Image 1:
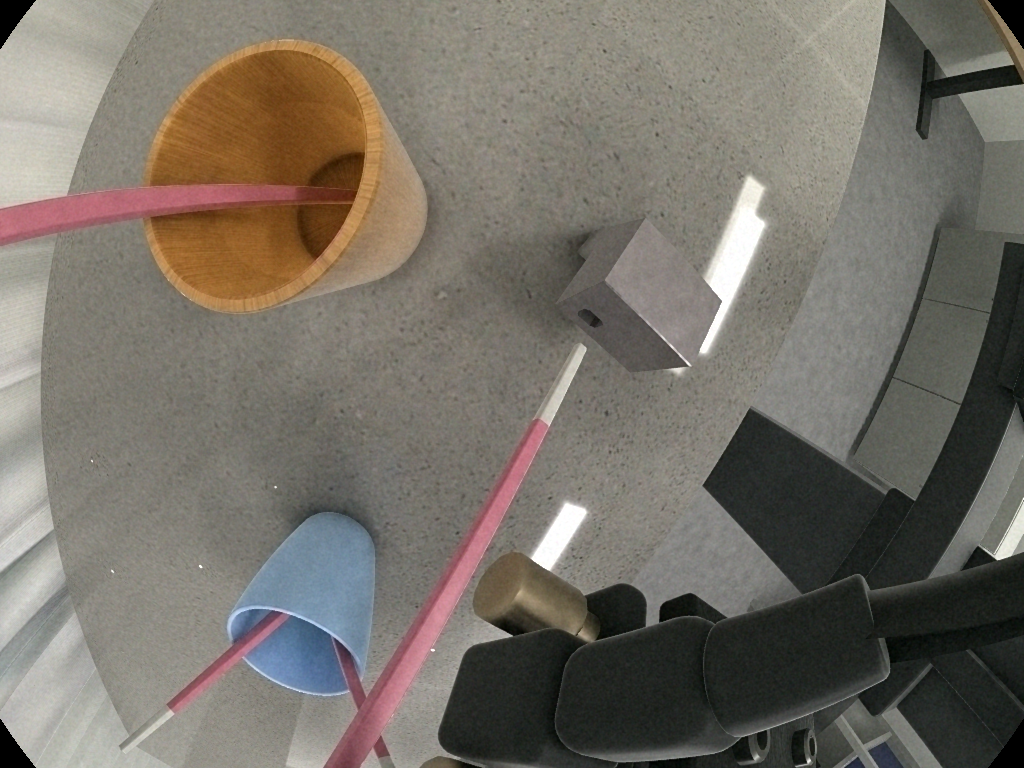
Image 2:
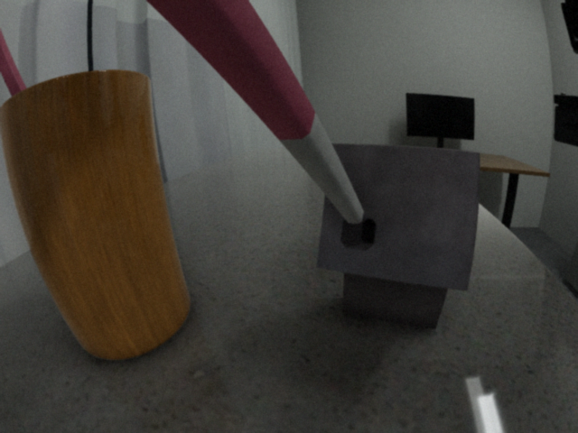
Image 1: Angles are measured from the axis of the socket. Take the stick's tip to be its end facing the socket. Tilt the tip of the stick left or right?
Right
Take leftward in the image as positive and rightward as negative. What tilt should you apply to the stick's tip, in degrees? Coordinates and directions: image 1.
-4°
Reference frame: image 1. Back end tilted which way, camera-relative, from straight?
Toward the camera.
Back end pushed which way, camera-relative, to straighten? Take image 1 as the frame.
Away from the camera.
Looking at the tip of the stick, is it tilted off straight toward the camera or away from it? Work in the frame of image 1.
Away
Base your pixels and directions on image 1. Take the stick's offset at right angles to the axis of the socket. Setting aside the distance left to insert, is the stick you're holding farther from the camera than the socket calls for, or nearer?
Nearer
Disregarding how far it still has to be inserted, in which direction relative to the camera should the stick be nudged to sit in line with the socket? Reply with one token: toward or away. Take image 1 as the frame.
away
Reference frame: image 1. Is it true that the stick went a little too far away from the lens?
No
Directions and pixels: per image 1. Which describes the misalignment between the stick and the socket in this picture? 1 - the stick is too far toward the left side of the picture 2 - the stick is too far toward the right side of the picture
2
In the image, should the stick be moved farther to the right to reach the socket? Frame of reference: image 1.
No
